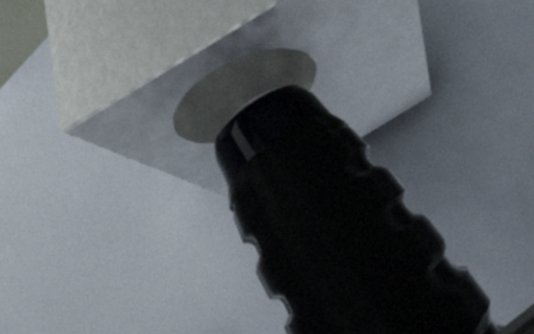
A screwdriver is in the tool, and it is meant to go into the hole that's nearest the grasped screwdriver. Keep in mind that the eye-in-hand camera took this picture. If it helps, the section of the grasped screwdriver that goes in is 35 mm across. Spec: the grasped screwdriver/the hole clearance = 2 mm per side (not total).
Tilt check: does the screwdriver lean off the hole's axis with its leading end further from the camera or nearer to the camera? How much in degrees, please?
7 deg nearer

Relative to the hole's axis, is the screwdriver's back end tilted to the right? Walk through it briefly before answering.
Leading end at [254, 109]
30 mm back along its center line: [328, 223]
If it were straight, that would be at [309, 232]
The difference has a component of 21.2 px to the right
At about 4.9 px/mm, that's 21.2 / 4.9 = 4.3 mm
Its back end leans asin(4.3 / 30) = 8° that way, so its leading end points to the left
Answer: yes

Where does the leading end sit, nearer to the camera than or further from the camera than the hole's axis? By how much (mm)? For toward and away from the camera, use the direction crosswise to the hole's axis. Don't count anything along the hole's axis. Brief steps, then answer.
Leading end at [254, 109], hole at [248, 99]
Gap along the axis ≈ 5.0 mm
Pushed straight in, it lands at [246, 92]
Its miss has a component of 6.7 px nearer to the camera
Scale that way ≈ 1.92 px/mm
Offset = 6.7 / 1.92 = 3.5 mm
Answer: 3.5 mm nearer
